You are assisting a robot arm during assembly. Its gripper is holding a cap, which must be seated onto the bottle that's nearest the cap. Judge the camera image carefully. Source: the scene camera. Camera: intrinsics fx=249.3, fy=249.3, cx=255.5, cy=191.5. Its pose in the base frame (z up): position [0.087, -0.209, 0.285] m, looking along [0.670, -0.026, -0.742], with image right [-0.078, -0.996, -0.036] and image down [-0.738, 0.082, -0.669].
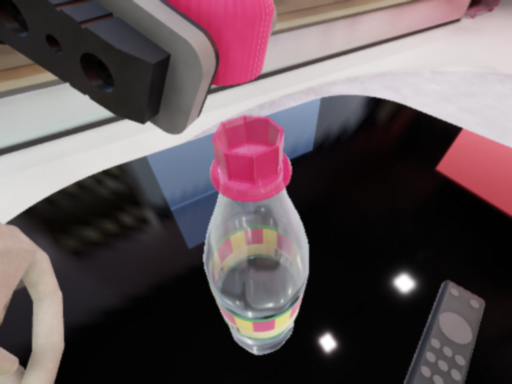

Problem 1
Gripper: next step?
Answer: Tilt the cap's tail end 12° left and 2° away from the camera, pivoting on its bottom. Shift the cap 0.0099 m right and 0.0025 m away from the camera. Then slide it straight on.
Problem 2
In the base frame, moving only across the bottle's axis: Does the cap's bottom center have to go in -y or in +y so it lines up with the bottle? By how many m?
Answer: 0.0097 m -y
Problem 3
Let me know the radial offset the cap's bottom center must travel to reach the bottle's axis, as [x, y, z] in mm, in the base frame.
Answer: [3.0, -9.7, 0.0]
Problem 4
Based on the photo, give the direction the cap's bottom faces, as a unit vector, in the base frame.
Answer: [0.03, 0.20, -0.98]
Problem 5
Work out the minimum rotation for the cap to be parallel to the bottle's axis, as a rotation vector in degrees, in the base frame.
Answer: [-12, 2, 0]
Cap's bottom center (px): (204, 56)
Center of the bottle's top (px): (248, 133)
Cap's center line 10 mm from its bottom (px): (205, 9)
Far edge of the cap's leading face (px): (205, 34)
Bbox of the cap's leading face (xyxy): [140, 33, 263, 85]
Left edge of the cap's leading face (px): (140, 48)
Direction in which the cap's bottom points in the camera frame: [-0.17, 0.65, 0.74]
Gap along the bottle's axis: 0.0265 m
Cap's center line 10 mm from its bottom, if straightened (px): (196, 8)
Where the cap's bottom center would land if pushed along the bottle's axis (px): (219, 141)
